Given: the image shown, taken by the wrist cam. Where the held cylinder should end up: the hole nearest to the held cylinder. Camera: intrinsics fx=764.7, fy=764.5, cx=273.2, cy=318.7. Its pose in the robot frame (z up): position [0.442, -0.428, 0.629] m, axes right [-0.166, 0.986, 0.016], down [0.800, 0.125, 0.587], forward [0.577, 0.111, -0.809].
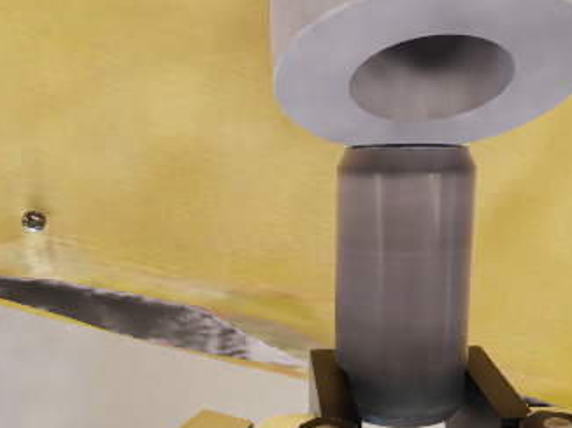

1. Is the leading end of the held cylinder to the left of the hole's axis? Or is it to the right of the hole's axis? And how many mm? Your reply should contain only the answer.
5.5 mm left
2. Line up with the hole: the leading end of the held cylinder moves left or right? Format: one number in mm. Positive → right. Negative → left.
+5.5
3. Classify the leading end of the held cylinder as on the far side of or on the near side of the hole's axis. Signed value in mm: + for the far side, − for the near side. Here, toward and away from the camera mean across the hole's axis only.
+0.1
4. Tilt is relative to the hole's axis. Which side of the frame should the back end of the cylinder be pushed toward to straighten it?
Right
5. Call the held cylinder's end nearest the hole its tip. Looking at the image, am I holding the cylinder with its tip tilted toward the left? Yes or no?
No
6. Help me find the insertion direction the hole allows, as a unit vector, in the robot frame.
[-0.64, -0.12, -0.76]
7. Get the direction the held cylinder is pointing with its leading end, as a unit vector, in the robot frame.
[-0.92, -0.17, -0.35]
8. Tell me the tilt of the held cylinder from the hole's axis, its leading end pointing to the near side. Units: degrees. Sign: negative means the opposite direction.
+28
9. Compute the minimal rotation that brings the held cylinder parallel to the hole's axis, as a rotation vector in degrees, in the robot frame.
[5, -28, 0]
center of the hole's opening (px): x=430, y=82
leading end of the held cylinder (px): x=405, y=146
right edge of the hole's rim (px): x=514, y=71
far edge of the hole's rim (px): x=431, y=120
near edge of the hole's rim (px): x=428, y=35
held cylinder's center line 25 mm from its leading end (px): x=402, y=272
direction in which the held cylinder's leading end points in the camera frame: [-0.02, -0.96, -0.27]
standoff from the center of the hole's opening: 13.0 mm
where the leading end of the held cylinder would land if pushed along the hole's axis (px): x=401, y=86
